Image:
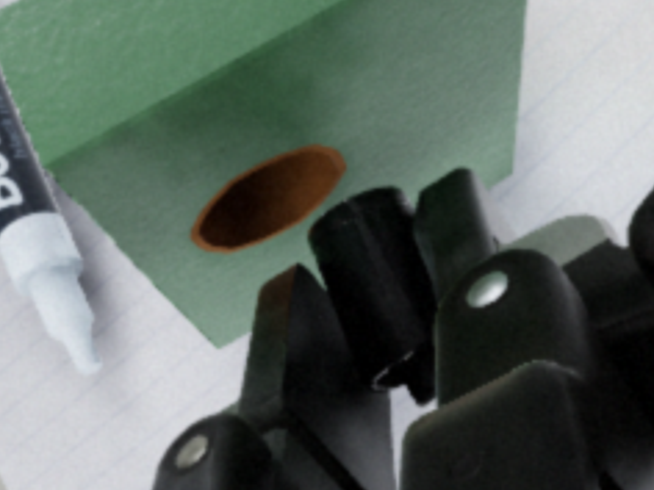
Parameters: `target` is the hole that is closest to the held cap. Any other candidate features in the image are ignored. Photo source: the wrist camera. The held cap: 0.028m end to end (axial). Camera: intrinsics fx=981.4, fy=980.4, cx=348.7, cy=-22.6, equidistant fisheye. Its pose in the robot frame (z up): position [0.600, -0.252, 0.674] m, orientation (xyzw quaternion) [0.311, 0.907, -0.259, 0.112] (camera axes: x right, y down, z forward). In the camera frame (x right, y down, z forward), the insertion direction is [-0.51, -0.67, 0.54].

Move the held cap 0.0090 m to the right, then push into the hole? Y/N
No. That move goes the wrong way. Swing the held cap's rear end 5° to the right, pivoting on its leading end. Move the held cap 0.0090 m to the left. Then push it straight in.
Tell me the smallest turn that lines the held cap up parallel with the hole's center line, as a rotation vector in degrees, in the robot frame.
[-2, 0, 5]
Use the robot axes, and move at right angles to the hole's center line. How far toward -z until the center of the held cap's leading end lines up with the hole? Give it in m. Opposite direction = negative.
-0.0020
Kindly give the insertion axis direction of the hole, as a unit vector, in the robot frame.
[0.00, -1.00, 0.00]
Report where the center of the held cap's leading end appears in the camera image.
[355, 215]
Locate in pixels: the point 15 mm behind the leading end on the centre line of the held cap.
[404, 309]
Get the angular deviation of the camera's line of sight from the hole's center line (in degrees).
66
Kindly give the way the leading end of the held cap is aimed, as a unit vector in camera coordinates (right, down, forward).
[-0.42, -0.71, 0.56]
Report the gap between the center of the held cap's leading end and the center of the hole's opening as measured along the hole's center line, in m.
0.0087
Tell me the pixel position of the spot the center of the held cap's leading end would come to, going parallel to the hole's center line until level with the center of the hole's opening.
[324, 168]
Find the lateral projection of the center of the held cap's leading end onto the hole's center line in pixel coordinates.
[300, 250]
